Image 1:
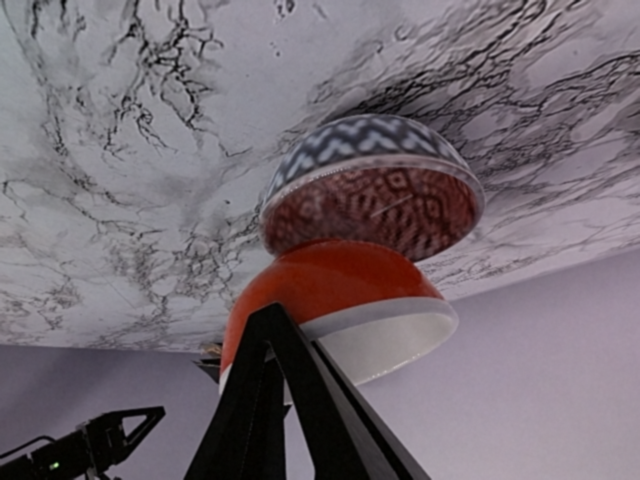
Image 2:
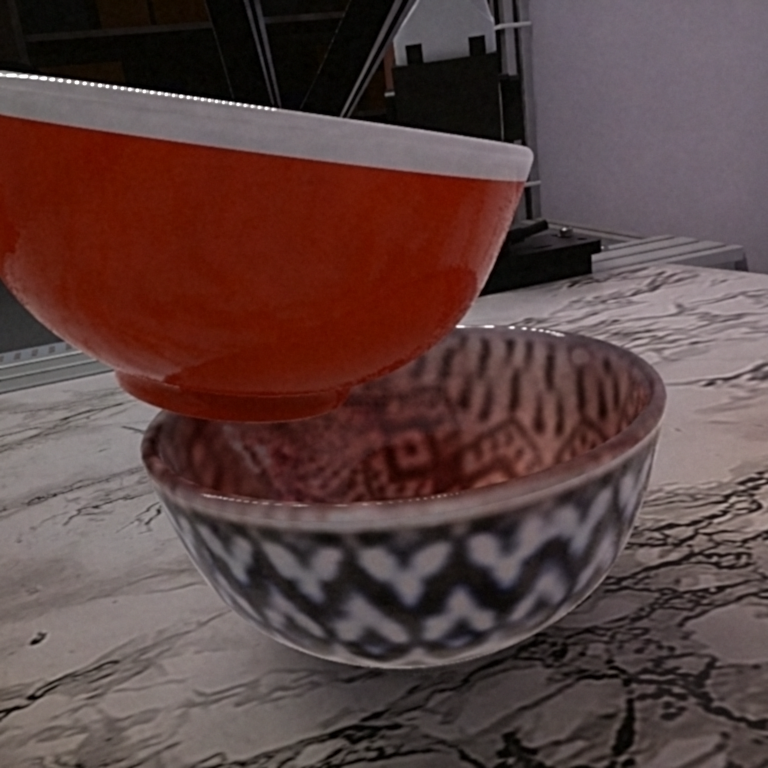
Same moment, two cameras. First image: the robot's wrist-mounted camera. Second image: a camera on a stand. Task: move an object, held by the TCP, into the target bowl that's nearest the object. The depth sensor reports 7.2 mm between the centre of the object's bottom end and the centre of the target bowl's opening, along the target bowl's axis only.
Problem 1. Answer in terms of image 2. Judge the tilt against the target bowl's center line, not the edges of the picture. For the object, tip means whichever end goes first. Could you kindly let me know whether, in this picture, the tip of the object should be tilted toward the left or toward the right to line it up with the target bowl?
The tip should be tilted toward the right.
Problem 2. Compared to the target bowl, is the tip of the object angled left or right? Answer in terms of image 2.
Left.
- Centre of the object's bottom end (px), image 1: [312, 265]
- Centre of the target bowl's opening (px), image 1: [368, 235]
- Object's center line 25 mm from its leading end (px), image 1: [324, 302]
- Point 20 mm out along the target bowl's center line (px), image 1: [373, 269]
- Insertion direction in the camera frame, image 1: [-0.07, -0.89, 0.46]
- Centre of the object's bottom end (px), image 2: [235, 382]
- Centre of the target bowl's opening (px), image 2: [398, 390]
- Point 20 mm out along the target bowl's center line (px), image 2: [388, 308]
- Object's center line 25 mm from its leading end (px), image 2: [243, 276]
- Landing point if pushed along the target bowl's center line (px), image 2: [240, 410]
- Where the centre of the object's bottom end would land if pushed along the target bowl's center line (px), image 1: [311, 254]
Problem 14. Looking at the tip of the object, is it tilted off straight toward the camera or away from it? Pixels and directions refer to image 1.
Away
